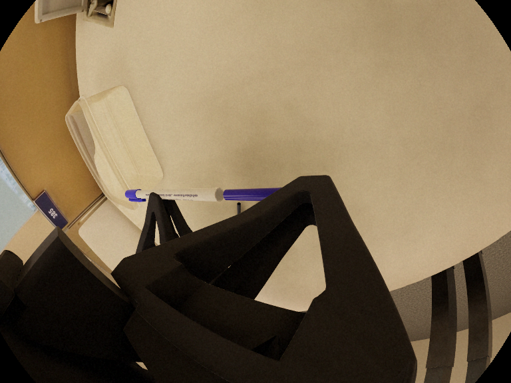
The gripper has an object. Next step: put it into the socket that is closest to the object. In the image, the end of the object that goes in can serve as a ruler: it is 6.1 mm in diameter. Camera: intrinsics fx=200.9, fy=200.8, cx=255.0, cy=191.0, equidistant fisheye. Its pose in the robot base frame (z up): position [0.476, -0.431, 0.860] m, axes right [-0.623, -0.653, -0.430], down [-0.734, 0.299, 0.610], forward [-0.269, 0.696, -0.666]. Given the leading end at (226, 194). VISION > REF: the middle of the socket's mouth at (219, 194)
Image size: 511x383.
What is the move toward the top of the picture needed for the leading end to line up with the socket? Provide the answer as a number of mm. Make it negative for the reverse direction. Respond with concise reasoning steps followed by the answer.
Leading end at (226, 194), socket at (219, 194)
Gap along the axis ≈ 8.9 mm
Pushed straight in, it lands at (215, 194)
Its miss has a component of 0.1 px toward the bottom of the picture
Scale that way ≈ 1.72 px/mm
Offset = 0.1 / 1.72 = 0.1 mm
Answer: 0.1
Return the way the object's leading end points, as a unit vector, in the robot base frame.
[0.36, 0.93, 0.00]
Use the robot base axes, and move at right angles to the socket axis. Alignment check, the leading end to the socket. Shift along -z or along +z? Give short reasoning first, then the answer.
Move toward the bottom of the picture ≈ -0.1 mm, along [-0.73, 0.29, 0.62]
Move to the far side ≈ 3.5 mm, along [-0.58, 0.22, -0.78]
z: -0.1 × 0.62 + 3.5 × -0.78 = -2.8 mm
Answer: -z
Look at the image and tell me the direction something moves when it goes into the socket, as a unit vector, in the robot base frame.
[0.36, 0.93, -0.01]
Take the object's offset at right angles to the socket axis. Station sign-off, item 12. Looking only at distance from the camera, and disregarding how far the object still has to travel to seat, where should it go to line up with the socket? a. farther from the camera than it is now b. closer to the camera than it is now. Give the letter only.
a
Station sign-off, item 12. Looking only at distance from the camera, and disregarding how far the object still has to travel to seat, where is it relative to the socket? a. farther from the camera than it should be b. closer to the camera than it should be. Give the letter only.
b
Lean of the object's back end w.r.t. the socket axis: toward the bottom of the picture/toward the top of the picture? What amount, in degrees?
1 degree up
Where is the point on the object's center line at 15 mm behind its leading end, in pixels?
(249, 194)
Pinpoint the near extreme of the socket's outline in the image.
(215, 194)
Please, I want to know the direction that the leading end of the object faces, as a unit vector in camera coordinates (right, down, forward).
[-0.83, 0.02, 0.55]
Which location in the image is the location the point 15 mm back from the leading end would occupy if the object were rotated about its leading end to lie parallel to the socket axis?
(249, 194)
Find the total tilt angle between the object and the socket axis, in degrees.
1
